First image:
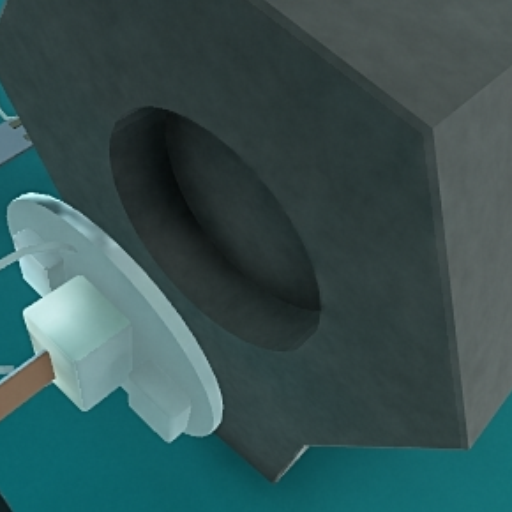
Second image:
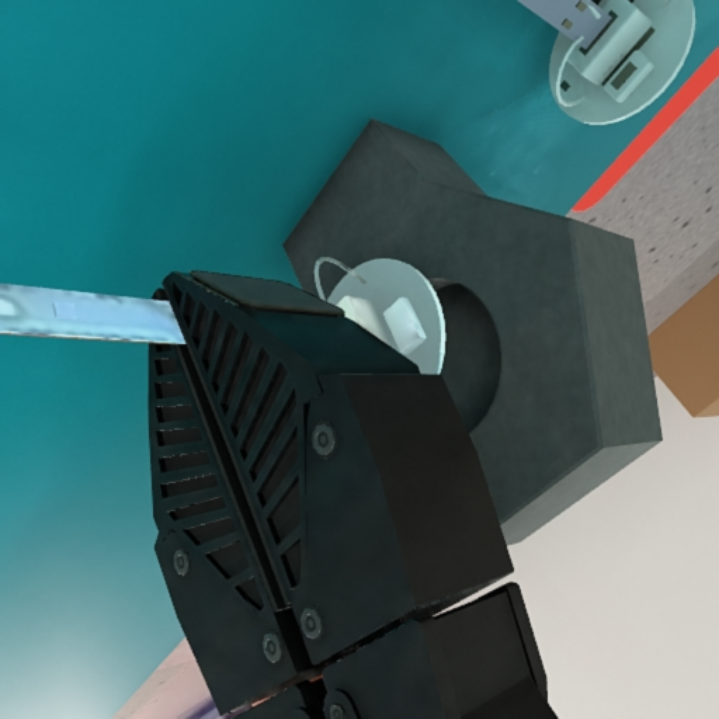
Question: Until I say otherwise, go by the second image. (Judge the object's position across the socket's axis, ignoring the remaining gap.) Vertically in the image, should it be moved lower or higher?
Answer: Lower

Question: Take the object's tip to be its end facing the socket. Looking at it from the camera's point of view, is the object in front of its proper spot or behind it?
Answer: behind

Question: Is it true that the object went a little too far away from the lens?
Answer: Yes

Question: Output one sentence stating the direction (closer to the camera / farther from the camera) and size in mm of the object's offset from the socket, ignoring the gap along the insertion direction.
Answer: The object is 2.6 mm farther from the camera.

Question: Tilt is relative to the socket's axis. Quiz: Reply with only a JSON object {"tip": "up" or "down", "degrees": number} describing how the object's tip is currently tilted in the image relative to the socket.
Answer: {"tip": "down", "degrees": 3}

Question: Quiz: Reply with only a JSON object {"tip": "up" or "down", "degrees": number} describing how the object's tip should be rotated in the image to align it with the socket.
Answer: {"tip": "up", "degrees": 3}
